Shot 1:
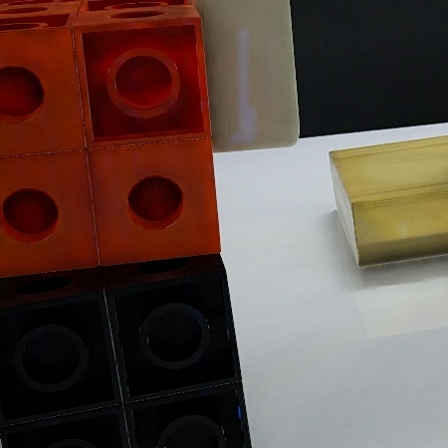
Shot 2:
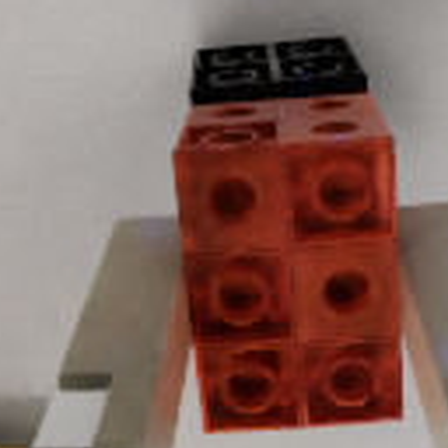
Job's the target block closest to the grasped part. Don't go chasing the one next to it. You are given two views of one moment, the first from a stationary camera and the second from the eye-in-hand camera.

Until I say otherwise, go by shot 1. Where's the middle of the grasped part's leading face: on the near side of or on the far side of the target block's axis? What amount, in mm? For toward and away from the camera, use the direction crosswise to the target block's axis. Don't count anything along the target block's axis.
far side, 3 mm
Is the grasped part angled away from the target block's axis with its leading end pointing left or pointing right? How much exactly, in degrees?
left, 2.7 deg
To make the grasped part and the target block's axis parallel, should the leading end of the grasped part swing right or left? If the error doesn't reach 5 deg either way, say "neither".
neither
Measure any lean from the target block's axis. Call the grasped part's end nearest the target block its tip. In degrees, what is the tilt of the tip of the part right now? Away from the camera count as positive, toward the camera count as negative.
+4.5°
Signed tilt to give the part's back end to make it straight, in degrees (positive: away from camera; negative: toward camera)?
+4.5°
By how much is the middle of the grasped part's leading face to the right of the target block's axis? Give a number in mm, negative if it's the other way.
0
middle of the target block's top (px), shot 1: (105, 248)
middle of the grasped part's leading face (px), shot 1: (103, 217)
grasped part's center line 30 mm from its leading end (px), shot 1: (84, 53)
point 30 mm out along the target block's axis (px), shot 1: (78, 83)
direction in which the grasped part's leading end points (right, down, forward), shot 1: [0.05, 0.97, 0.25]
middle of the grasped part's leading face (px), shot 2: (290, 225)
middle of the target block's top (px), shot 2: (289, 203)
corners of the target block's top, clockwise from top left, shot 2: (187, 88), (368, 70), (381, 305), (216, 323)
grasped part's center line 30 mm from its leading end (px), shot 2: (293, 278)
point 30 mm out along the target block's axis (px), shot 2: (300, 262)
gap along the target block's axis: 5 mm
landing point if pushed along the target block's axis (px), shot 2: (288, 216)
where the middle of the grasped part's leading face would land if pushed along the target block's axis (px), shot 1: (107, 244)
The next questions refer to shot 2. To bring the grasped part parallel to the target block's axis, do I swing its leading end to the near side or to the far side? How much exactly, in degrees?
near side, 4.6 deg
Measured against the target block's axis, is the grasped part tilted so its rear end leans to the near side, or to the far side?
near side
